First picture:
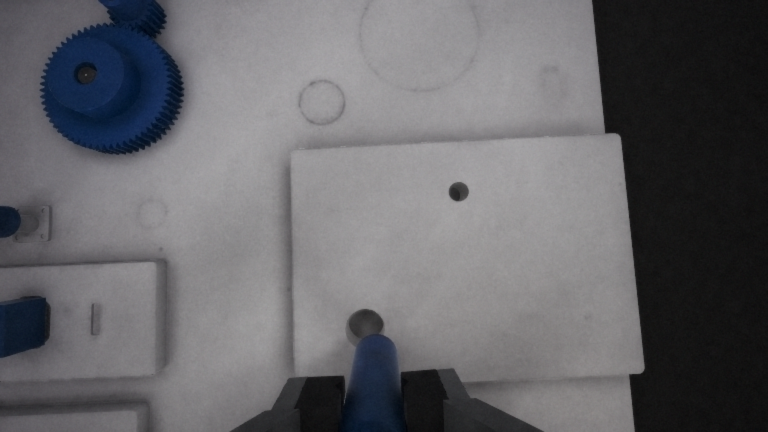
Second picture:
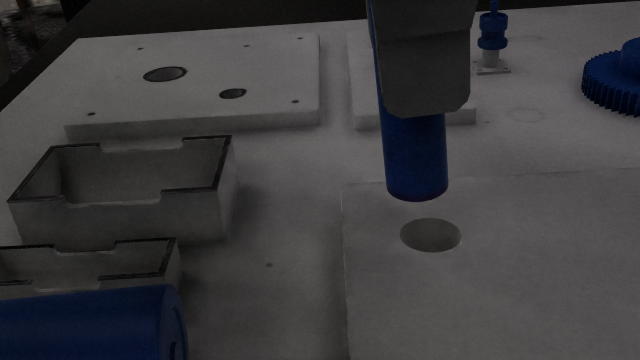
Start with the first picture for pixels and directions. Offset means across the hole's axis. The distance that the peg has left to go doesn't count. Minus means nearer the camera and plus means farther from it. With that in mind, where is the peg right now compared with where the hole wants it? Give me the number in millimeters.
+3.4 mm

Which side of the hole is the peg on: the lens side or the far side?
the far side

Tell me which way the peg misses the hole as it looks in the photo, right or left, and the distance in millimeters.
Right, 5.8 millimeters

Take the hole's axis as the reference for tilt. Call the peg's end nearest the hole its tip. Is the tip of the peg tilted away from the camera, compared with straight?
No
